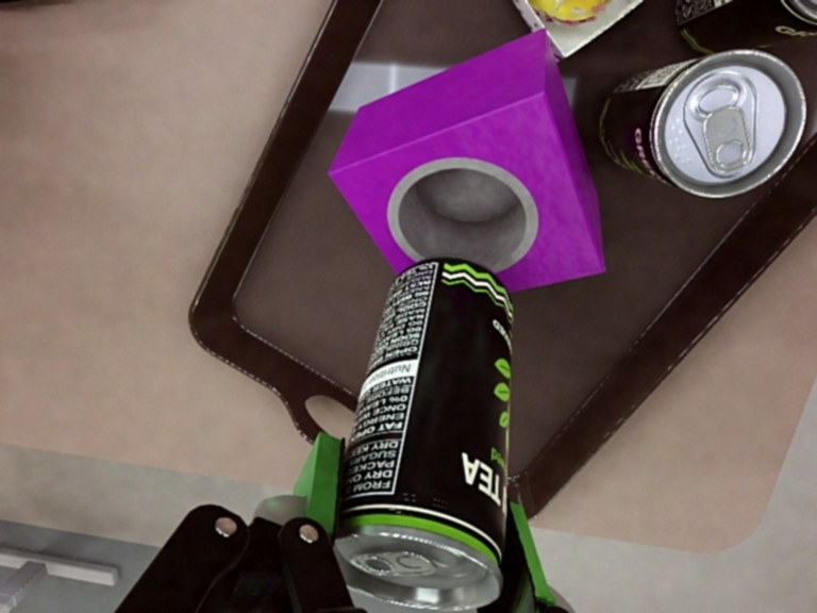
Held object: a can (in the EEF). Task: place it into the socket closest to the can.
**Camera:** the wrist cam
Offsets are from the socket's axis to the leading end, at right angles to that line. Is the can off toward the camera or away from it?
away
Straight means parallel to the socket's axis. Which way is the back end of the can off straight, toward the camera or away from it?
Toward the camera, by 4°.
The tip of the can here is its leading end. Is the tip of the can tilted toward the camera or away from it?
away
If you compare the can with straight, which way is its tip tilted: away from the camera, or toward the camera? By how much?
Away from the camera, 4 degrees
